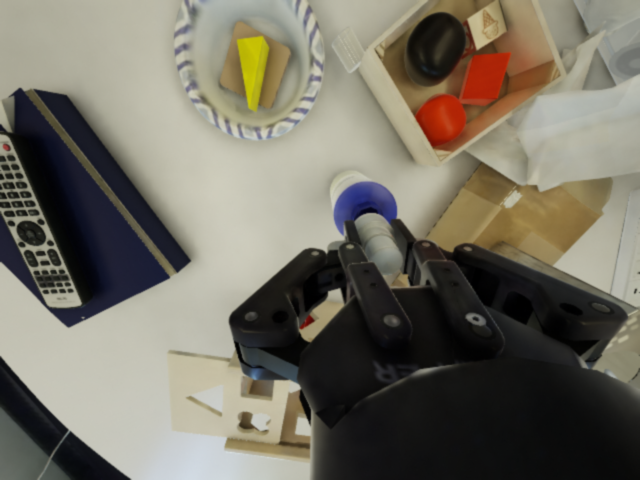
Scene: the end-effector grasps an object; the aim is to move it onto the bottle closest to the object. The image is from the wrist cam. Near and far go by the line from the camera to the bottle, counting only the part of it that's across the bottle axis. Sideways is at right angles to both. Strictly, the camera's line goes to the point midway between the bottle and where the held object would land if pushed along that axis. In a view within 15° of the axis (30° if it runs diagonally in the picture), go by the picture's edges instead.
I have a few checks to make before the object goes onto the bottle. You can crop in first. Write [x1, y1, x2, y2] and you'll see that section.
[300, 190, 400, 290]
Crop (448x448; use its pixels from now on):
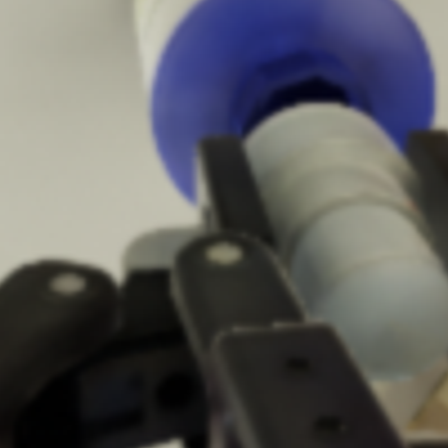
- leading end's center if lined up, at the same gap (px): (315, 144)
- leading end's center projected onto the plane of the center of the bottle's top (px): (307, 176)

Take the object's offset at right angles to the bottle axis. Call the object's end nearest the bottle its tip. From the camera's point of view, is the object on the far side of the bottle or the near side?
The far side

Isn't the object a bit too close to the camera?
No
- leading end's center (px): (313, 186)
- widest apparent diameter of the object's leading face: 176 px
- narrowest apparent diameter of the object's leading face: 160 px
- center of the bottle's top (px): (310, 135)
